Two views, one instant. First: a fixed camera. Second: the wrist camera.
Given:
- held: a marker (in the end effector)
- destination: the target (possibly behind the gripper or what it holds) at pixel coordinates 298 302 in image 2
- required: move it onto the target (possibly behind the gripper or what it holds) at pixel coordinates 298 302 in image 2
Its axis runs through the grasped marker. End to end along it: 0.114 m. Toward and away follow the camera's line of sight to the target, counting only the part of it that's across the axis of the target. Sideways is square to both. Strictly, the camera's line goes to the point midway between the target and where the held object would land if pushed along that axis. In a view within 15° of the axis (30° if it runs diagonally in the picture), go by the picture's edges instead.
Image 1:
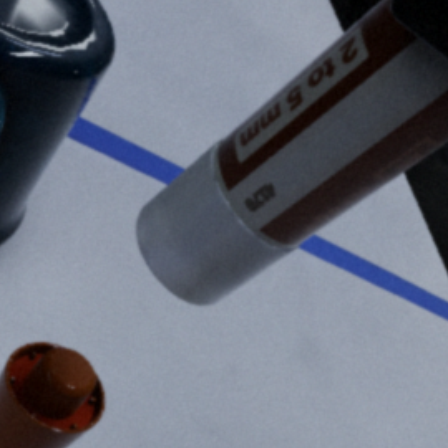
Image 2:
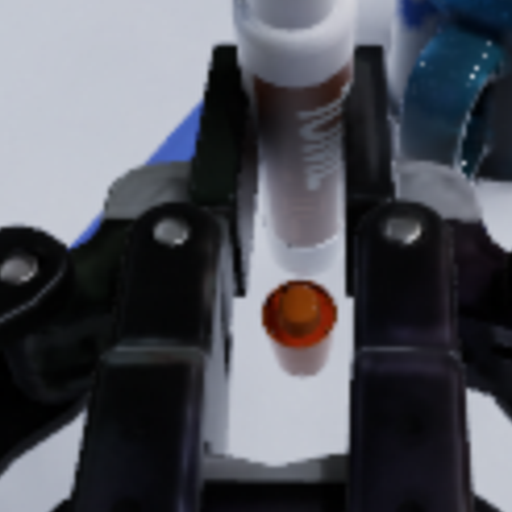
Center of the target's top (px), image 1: (72, 368)
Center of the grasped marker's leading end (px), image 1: (183, 253)
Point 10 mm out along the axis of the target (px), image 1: (100, 334)
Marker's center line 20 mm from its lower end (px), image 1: (279, 179)
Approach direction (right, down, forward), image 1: [-0.59, 0.56, 0.58]
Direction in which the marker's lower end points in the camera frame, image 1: [-0.68, 0.41, 0.61]
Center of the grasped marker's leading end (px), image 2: (306, 237)
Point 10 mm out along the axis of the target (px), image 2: (296, 282)
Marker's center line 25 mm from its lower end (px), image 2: (303, 191)
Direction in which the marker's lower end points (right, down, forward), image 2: [0.01, 0.52, 0.86]
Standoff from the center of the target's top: 30.7 mm
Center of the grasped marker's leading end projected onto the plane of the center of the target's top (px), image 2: (310, 303)
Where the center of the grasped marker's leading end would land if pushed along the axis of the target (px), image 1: (86, 366)
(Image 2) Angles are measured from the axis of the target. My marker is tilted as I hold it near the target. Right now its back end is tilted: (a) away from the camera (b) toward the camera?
b
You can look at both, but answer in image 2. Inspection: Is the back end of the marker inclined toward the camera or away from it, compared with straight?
The back end is inclined 10° toward the camera.
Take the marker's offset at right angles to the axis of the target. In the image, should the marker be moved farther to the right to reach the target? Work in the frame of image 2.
No
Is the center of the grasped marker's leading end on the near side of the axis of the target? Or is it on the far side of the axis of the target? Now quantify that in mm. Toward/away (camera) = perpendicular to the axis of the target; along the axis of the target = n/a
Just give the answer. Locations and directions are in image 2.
0.5 mm to the near side
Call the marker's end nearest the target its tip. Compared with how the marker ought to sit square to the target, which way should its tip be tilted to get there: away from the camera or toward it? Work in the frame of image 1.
Toward it
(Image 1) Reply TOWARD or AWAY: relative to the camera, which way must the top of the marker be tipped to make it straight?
AWAY
